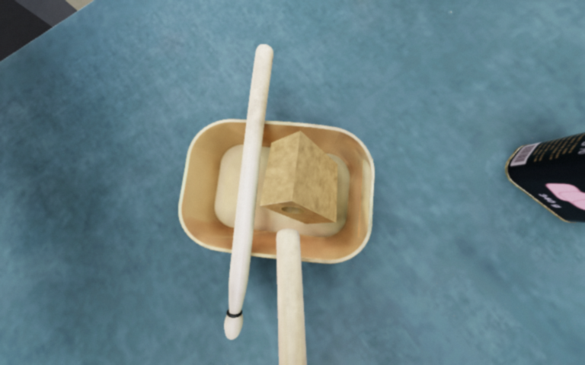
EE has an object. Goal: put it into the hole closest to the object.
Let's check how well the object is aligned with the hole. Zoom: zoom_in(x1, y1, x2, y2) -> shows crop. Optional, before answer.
zoom_in(230, 160, 400, 330)
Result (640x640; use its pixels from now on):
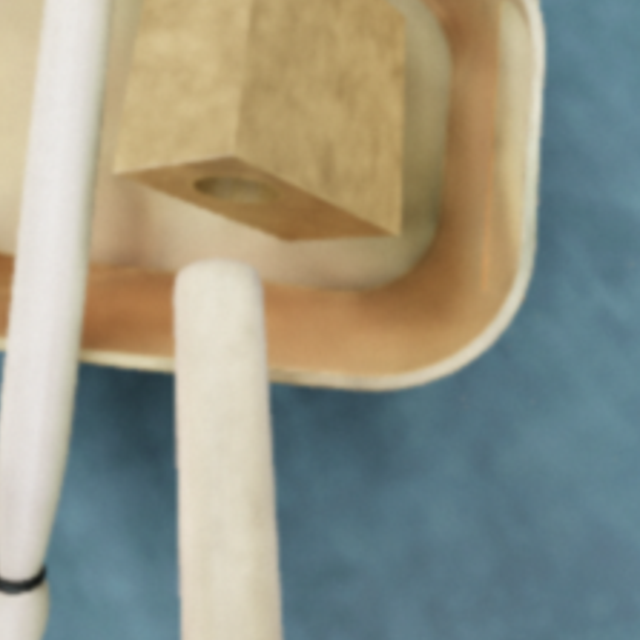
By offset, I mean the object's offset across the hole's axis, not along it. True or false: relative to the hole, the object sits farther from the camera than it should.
False
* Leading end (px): (217, 263)
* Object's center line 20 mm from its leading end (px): (220, 383)
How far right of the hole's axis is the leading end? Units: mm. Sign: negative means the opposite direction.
-2
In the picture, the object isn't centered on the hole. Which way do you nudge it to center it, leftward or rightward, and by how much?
Rightward, 2 mm
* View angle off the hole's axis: 75 degrees
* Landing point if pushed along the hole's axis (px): (227, 175)
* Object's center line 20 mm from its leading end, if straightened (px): (202, 383)
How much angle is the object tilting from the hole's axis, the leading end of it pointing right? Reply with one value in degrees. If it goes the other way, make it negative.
-9
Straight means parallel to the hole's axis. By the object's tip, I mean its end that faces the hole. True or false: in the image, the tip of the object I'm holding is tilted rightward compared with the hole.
False
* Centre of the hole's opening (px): (236, 190)
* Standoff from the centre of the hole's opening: 16 mm
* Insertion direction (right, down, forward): [0.11, -0.91, 0.40]
